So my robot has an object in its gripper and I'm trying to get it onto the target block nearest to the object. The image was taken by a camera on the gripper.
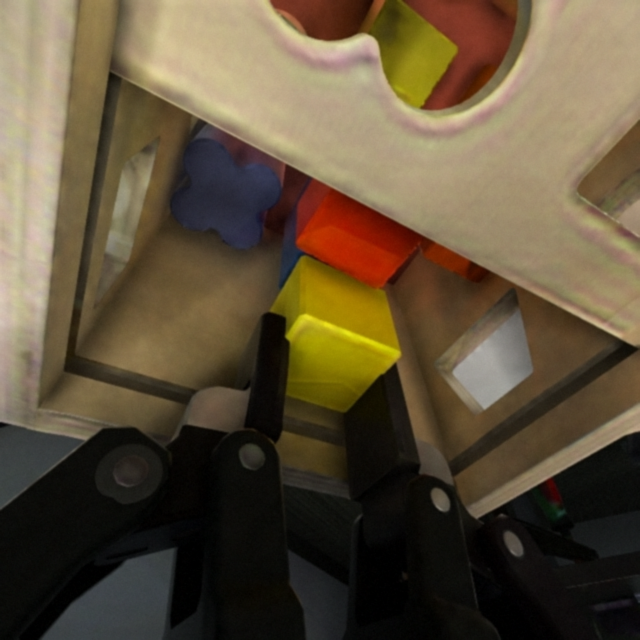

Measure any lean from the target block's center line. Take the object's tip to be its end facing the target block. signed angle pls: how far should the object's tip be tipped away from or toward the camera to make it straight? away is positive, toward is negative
+1.8°
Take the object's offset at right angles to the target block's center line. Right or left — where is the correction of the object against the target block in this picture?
Right
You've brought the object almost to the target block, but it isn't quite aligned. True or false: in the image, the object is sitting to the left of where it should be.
True
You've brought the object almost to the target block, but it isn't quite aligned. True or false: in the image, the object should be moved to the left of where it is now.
False
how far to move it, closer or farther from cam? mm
farther, 2.4 mm
